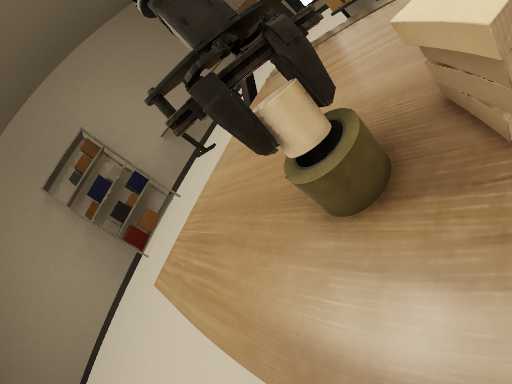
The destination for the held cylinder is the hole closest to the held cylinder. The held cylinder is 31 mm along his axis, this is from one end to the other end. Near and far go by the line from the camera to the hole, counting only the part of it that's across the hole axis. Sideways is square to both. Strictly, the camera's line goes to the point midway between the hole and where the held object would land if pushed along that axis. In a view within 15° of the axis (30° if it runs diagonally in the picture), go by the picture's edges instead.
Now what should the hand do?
Swing the held cylinder's back end 8° toward the bottom of the picture and 9° nearer to the camera, pivoting on its bottom. Shift the held cylinder 2.6 mm toward the top of the picture and 1.3 mm nearer to the camera. Then slide it straight in.

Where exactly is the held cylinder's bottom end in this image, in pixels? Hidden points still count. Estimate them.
(309, 140)

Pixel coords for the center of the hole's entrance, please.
(318, 142)

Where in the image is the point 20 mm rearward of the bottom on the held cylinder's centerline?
(286, 111)

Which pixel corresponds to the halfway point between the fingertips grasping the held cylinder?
(300, 129)

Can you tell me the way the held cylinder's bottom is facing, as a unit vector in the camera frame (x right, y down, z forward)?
[0.64, 0.69, 0.33]

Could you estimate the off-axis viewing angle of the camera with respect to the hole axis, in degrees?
61

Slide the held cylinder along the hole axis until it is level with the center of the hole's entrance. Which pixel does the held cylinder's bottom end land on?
(314, 145)

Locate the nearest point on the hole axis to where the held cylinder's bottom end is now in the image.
(313, 137)
